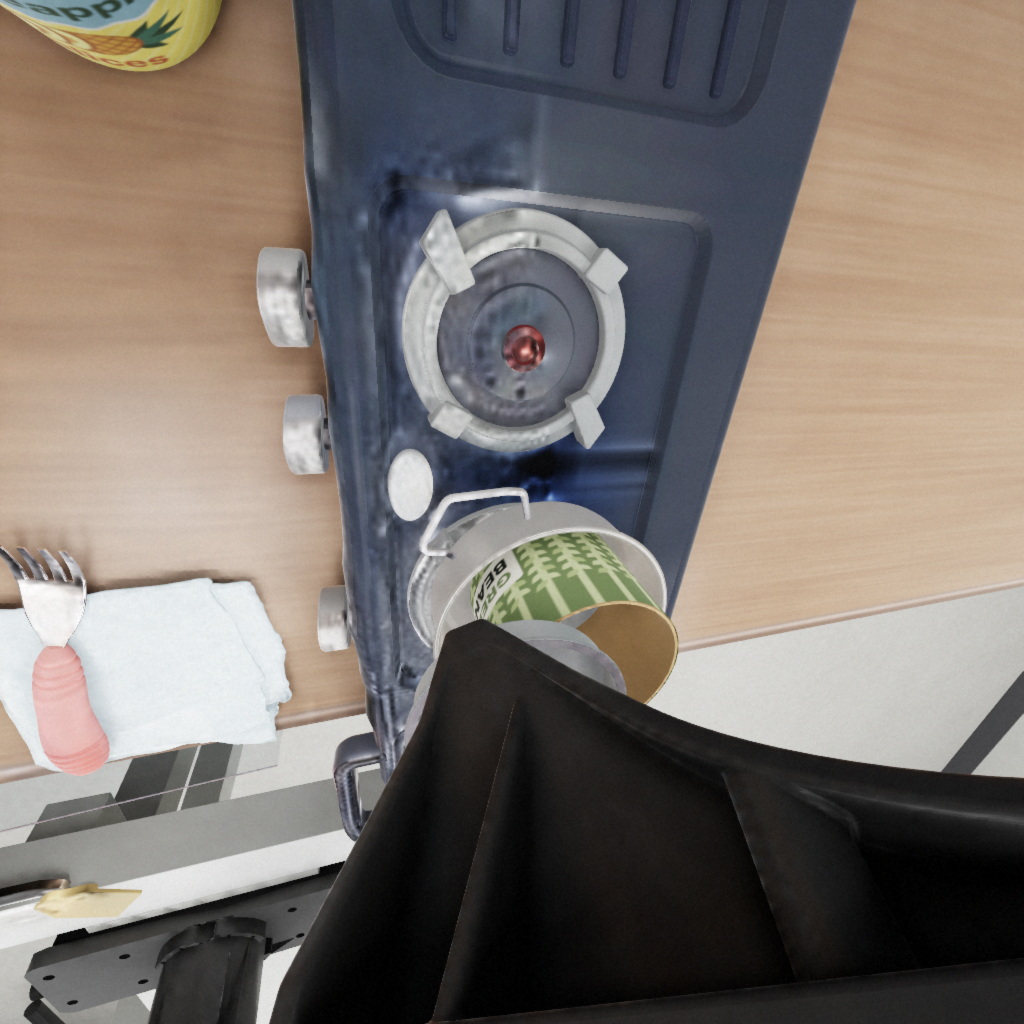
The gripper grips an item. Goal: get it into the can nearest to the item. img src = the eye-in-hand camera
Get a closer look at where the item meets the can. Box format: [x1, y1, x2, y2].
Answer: [190, 320, 820, 950]
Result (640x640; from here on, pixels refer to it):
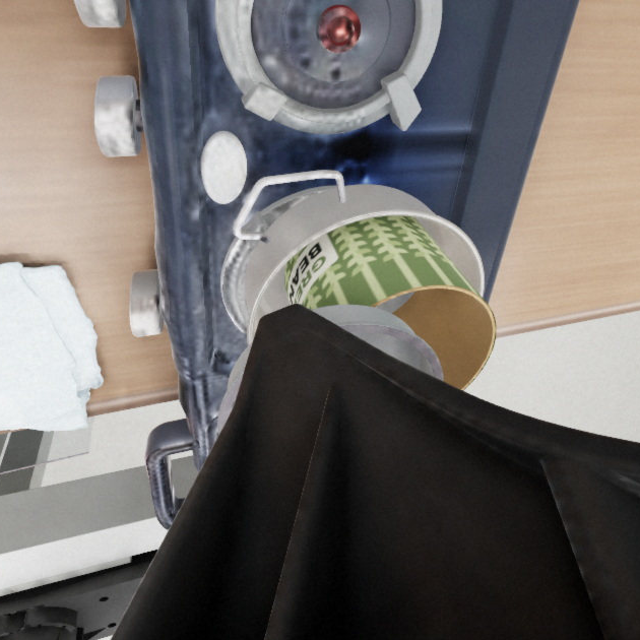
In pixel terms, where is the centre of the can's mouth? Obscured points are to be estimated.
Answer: [409, 362]
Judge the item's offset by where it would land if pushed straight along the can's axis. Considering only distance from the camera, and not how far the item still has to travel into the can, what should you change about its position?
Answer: Move it farther from the camera
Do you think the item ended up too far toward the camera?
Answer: Yes
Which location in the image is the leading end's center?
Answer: [327, 379]
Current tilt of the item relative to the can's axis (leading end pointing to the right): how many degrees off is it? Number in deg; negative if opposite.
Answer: 3.4
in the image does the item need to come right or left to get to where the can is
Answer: right
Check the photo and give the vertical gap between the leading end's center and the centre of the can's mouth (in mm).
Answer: 4.1 mm
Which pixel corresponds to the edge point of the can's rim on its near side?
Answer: [386, 300]
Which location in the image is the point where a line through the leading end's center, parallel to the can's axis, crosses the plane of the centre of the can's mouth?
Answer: [324, 369]
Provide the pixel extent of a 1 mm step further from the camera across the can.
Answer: 1.9
